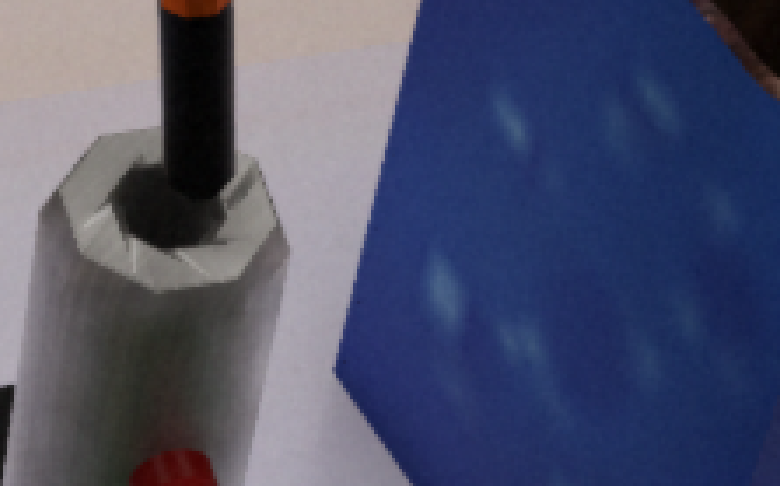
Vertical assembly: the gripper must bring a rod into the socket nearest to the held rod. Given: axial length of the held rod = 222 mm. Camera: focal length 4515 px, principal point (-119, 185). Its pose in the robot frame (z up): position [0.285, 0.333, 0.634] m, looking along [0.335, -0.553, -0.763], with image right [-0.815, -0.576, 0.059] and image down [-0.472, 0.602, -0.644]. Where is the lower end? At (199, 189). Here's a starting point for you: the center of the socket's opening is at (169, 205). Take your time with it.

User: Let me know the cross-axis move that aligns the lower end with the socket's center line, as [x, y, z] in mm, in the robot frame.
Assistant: [2.1, 1.9, 0.0]
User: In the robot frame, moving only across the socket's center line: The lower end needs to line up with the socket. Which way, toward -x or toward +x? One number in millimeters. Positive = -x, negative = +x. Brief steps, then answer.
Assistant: Move to the right ≈ -2.7 mm, along [-0.90, -0.43, 0.00]
Move further from the camera ≈ -0.9 mm, along [0.43, -0.90, 0.00]
x: -2.7 × -0.9 + -0.9 × 0.43 = 2.0 mm
Answer: -2.0
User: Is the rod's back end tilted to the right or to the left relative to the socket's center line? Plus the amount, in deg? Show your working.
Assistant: Lower end at (199, 189)
10 mm back along its center line: (198, 120)
If it were straight, that would be at (211, 124)
The difference has a component of 13.6 px to the left
At about 10.09 px/mm, that's 13.6 / 10.09 = 1.3 mm
Its back end leans asin(1.3 / 10) = 7° that way, so its lower end points to the right
Answer: 7° left
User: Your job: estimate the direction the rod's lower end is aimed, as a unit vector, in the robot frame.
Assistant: [-0.14, -0.02, -0.99]
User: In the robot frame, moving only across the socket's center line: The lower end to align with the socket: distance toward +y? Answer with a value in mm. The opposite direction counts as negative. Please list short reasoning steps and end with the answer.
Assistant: Move to the right ≈ -2.7 mm, along [-0.90, -0.43, 0.00]
Move further from the camera ≈ -0.9 mm, along [0.43, -0.90, 0.00]
y: -2.7 × -0.43 + -0.9 × -0.9 = 2.0 mm
Answer: 2.0
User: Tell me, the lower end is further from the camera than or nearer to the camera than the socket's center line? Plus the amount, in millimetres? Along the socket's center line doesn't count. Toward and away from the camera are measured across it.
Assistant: 0.9 mm further
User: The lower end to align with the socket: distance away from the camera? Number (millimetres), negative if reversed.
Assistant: -0.9
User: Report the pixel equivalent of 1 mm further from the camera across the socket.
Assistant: 7.5
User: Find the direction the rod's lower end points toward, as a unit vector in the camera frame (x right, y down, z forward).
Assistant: [0.07, 0.69, 0.72]
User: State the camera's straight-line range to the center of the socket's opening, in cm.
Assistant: 45.8 cm
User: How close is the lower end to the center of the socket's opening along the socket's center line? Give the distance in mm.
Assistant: 2.3 mm
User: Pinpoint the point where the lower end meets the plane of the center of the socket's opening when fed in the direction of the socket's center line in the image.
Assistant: (197, 203)
